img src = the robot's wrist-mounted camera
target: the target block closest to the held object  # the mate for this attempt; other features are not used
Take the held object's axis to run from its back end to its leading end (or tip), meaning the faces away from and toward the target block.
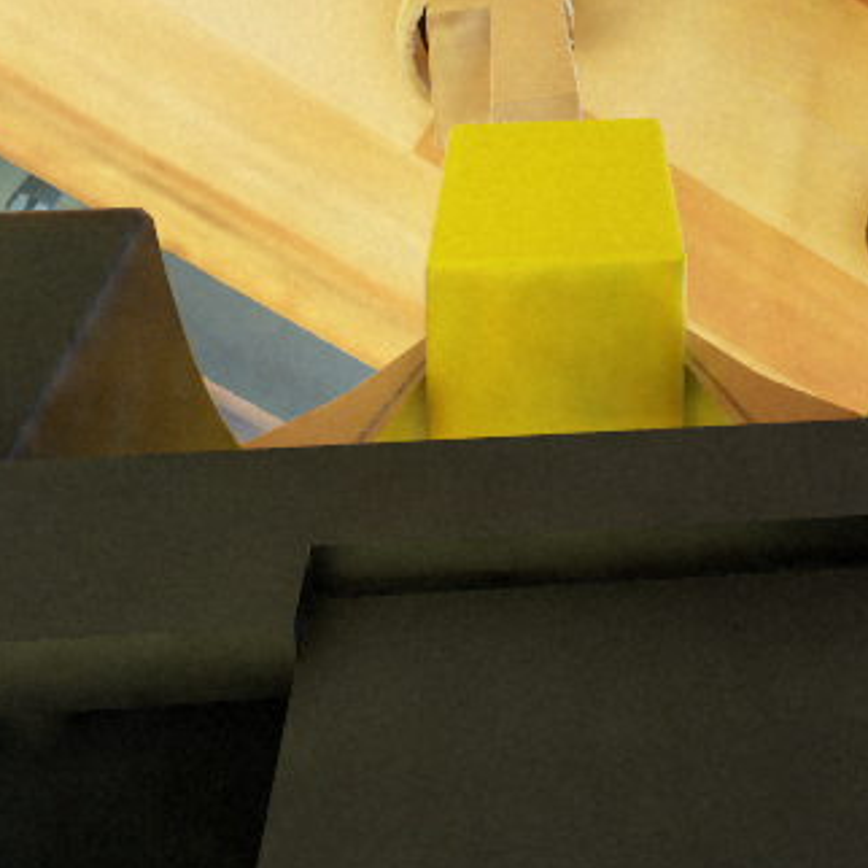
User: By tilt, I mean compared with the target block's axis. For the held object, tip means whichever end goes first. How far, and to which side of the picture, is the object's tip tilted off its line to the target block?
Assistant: 4° to the right
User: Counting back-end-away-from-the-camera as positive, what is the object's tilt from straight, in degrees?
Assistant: 3 degrees
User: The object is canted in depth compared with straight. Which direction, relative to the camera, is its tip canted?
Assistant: Toward the camera
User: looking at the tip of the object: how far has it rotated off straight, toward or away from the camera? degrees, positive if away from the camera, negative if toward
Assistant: -3°
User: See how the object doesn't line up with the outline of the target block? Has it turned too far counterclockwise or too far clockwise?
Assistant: clockwise
